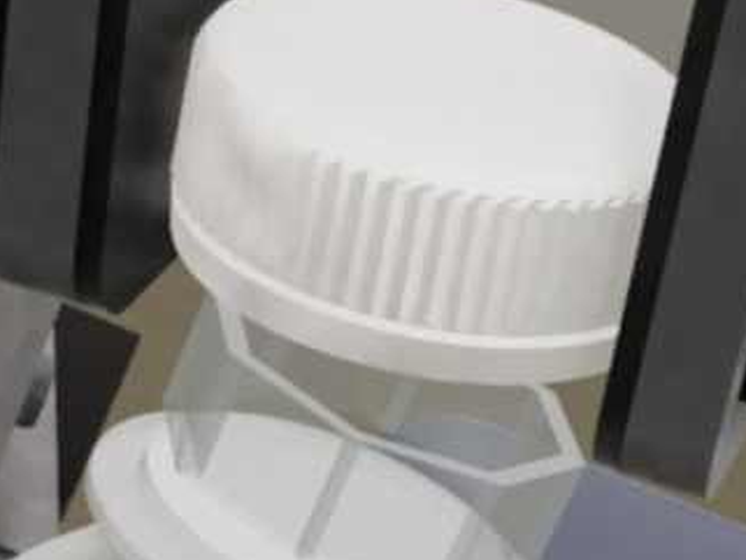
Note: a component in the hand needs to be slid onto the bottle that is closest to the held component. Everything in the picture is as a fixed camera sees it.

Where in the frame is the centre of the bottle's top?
[397, 373]
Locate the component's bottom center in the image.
[422, 264]
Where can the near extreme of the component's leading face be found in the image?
[379, 372]
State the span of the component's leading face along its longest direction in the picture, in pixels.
509 px
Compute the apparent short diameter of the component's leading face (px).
215 px
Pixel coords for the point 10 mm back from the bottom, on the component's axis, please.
[452, 105]
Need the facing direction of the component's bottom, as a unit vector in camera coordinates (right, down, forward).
[-0.22, 0.83, 0.51]
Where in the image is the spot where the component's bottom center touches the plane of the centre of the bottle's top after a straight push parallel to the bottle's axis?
[370, 378]
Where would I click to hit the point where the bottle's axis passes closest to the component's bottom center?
[448, 260]
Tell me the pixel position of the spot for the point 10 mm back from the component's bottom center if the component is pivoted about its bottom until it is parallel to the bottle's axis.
[490, 112]
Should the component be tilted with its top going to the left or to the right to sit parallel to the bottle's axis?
Right
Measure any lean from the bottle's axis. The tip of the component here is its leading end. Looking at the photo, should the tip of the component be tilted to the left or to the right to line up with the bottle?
To the left.
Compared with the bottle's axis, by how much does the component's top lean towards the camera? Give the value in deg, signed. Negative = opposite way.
6
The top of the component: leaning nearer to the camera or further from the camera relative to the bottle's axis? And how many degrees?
Nearer, 6°
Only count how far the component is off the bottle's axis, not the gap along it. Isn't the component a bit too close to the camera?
Yes
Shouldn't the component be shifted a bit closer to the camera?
No
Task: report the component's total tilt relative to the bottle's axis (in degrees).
13°
